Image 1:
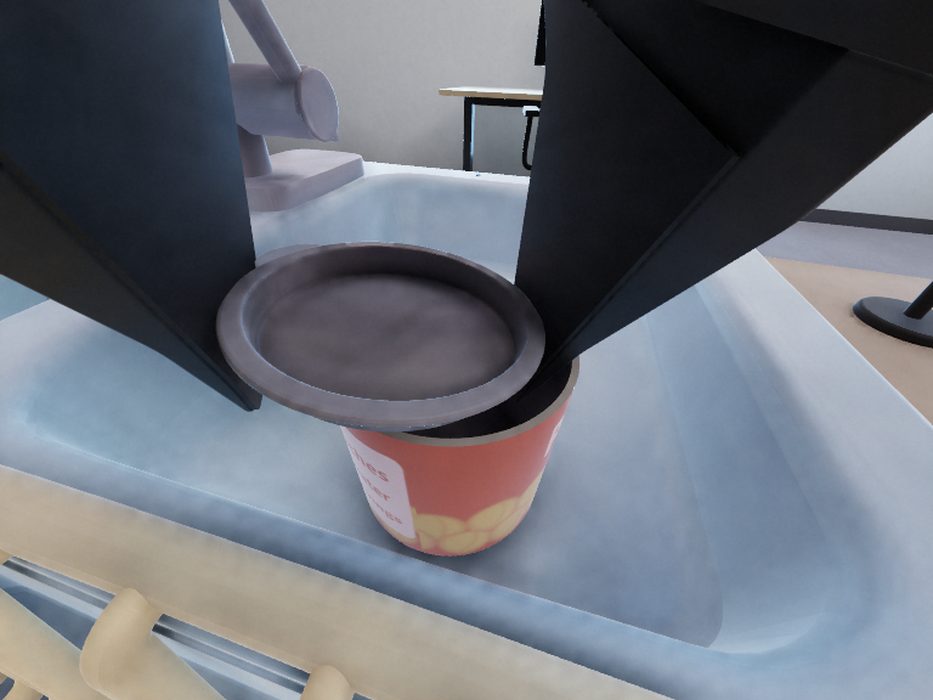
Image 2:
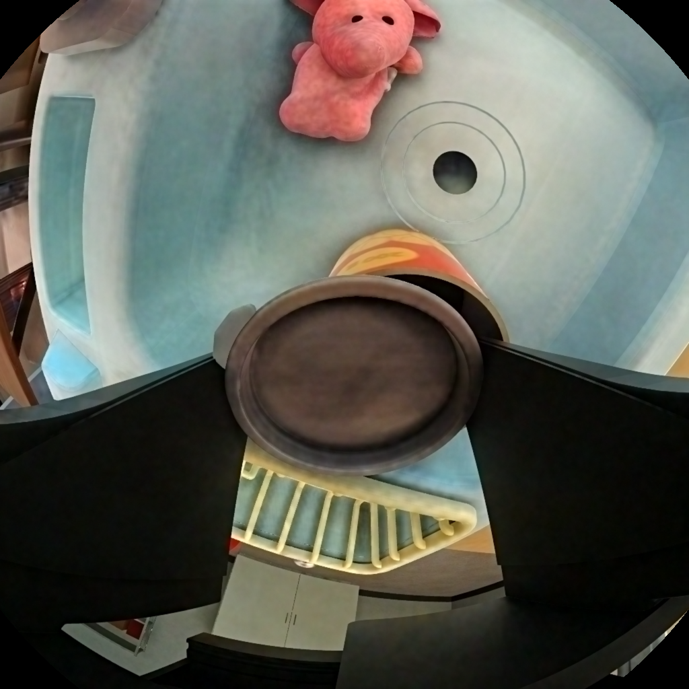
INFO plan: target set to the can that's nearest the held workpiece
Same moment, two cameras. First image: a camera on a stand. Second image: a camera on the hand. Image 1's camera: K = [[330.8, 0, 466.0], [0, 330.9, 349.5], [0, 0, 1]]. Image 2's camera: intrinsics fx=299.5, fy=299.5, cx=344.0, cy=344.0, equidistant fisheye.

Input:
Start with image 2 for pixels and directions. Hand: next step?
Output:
Tilt the held workpiece's tail end 8° left, pivoting on its leading end. Move the held workpiece 13.1 mm right. Then slide it straight in.
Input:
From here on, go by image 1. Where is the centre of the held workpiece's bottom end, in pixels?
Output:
(397, 331)
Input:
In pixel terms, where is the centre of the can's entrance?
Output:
(452, 341)
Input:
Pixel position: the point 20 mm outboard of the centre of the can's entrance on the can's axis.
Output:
(452, 267)
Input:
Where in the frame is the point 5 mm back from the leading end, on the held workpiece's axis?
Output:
(397, 314)
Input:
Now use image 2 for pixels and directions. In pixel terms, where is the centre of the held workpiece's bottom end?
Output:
(354, 384)
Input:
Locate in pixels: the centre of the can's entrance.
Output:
(402, 375)
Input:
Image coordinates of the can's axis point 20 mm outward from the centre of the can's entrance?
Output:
(404, 429)
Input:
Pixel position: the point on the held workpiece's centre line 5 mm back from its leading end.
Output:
(355, 396)
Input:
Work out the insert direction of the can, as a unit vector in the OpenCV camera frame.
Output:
[0.13, -0.54, 0.83]
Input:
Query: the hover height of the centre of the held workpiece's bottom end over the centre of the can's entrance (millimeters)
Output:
4.4 mm
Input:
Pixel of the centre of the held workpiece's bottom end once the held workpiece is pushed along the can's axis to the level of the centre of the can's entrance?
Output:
(356, 374)
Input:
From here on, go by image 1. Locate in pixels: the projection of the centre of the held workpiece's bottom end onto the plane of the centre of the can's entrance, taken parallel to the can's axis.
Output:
(399, 346)
